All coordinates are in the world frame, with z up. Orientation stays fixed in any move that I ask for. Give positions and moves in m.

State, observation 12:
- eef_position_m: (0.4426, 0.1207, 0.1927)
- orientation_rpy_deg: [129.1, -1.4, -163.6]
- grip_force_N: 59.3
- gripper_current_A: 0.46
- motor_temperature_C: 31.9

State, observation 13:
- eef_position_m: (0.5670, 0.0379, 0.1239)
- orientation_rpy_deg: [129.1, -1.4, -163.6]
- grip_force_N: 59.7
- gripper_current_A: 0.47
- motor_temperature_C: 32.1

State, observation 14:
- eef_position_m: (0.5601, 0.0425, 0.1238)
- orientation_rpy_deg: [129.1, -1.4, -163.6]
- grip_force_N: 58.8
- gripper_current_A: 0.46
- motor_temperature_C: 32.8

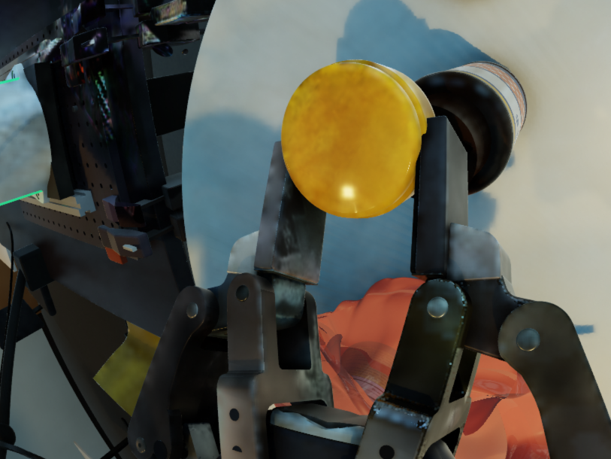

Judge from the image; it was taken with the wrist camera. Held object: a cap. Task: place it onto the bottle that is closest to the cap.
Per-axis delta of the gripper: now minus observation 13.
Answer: (-0.0069, 0.0046, -0.0001)
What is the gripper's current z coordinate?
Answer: 0.1238
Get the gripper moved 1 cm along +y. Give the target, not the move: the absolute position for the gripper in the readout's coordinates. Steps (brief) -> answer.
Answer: Now at (0.5601, 0.0425, 0.1238)
Move by (0.0000, 0.0100, 0.0000)
x: 0.5601 + 0.0000 = 0.5601
y: 0.0425 + 0.0100 = 0.0525
z: 0.1238 + 0.0000 = 0.1238
So: (0.5601, 0.0525, 0.1238)
